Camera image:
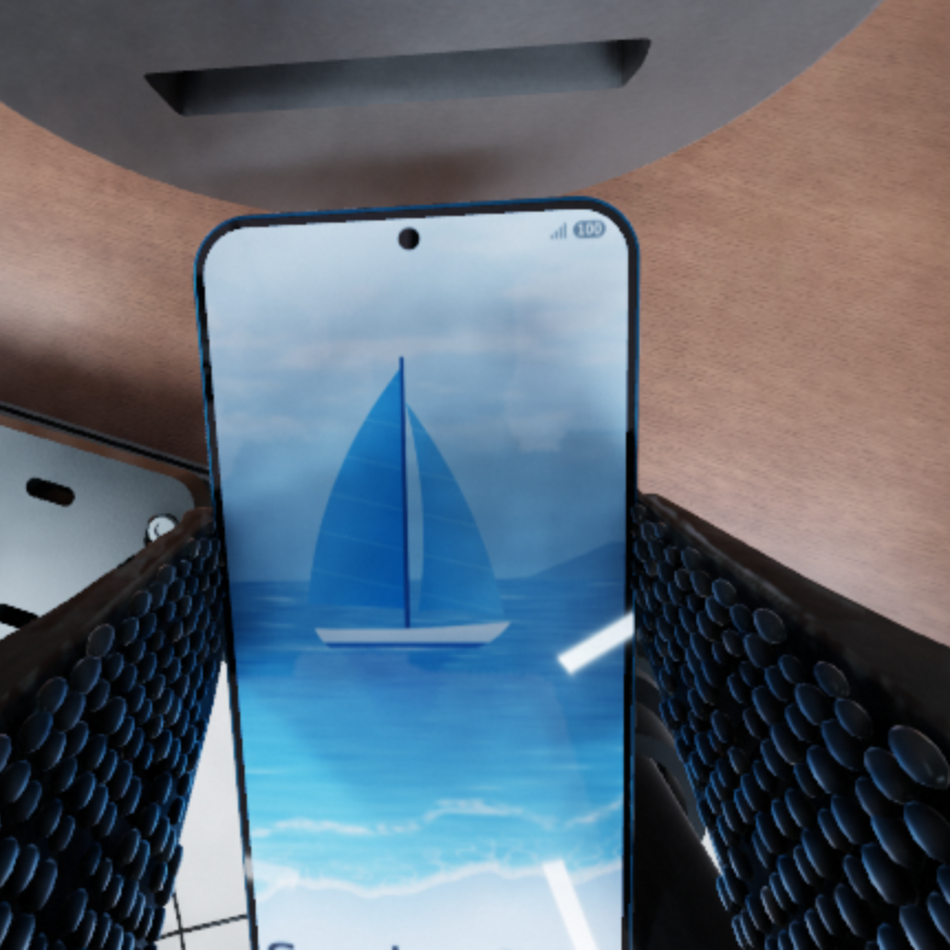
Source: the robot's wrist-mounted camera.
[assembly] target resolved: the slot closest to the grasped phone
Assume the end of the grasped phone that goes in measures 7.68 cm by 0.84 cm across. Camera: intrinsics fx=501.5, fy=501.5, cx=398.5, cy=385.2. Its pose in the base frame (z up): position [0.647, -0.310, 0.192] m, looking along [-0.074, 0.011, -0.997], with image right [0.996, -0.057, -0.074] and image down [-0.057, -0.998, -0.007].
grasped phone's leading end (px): (414, 206)
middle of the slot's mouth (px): (393, 81)
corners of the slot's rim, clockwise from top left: (139, 73), (659, 36), (627, 88), (180, 116)
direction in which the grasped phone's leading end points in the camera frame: [-0.03, -0.99, -0.11]
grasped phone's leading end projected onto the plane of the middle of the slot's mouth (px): (412, 89)
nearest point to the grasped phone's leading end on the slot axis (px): (395, 201)
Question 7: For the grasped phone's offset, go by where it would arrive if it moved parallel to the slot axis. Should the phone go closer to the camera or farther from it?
Closer
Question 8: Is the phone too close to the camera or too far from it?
Too far
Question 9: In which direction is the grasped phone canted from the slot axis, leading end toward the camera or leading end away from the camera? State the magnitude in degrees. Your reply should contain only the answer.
toward, 6.8°
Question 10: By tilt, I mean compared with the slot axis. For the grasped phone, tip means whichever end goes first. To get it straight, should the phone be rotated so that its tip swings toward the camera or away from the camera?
Away from the camera
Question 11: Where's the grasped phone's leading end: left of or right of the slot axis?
right
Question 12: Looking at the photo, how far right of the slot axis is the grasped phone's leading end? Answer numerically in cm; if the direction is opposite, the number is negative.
0.32
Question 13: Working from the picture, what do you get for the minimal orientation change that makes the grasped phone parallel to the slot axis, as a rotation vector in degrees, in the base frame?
[-7, 0, 0]
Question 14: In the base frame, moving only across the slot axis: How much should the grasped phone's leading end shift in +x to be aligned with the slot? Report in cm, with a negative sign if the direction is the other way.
-0.31
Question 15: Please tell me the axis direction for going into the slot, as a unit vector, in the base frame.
[0.04, 1.00, 0.00]
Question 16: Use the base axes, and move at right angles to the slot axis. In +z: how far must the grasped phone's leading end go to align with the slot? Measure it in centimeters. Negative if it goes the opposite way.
0.27
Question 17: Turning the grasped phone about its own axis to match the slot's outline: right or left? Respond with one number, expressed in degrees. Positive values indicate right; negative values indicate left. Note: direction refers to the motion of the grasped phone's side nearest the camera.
-0.6
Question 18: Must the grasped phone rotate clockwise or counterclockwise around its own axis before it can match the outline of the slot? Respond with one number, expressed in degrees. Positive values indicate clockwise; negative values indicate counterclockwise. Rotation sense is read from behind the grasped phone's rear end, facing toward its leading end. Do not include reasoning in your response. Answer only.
-0.6
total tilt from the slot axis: 6.8°
